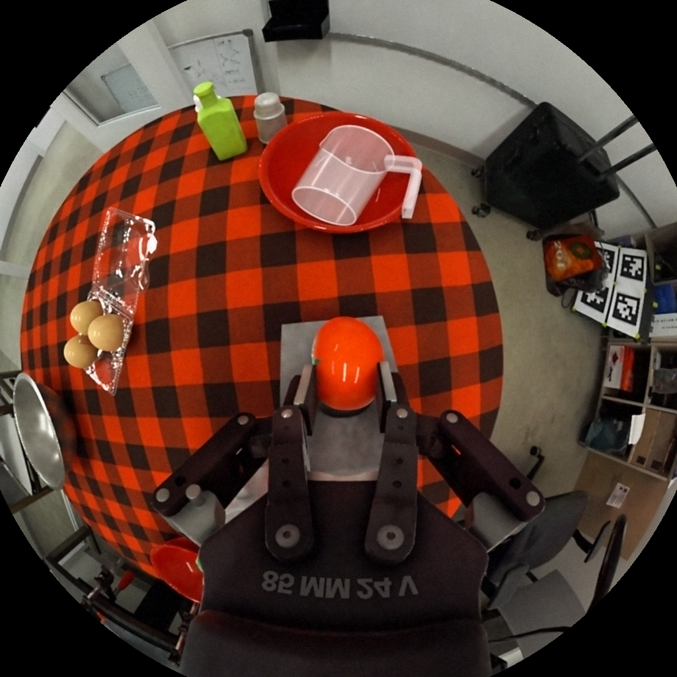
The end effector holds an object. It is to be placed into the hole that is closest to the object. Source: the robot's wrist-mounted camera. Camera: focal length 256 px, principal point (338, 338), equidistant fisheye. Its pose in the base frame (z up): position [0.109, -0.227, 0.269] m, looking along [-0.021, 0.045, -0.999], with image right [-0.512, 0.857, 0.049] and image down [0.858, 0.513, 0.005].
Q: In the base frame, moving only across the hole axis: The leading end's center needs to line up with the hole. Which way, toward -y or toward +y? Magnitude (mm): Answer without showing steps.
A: 2.1 mm -y

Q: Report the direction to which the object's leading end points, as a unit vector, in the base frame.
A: [0.52, 0.22, -0.83]

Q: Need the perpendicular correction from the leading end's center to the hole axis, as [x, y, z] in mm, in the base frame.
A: [0.2, -2.1, -0.9]

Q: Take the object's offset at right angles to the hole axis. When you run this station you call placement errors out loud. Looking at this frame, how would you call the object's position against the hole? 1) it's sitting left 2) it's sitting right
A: 2

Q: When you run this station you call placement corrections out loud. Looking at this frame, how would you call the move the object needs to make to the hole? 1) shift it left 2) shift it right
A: 1

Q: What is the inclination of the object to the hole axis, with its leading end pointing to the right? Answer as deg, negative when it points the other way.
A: -7

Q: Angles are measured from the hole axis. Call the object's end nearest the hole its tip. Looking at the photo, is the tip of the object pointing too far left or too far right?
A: It's pointing too far left.

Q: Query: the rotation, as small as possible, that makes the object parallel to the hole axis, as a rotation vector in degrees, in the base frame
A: [7, 0, 4]

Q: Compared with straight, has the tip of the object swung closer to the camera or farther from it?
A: farther

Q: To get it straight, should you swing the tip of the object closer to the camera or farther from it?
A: closer

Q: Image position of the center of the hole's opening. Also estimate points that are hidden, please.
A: (343, 374)

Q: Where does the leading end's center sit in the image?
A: (346, 364)

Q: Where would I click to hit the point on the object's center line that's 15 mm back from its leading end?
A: (350, 352)

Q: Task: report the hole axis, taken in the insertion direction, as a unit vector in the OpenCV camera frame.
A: [0.01, 0.61, 0.80]

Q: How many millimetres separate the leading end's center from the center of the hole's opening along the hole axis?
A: 15.6 mm

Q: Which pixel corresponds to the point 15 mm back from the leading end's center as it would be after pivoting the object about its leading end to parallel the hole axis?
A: (347, 351)
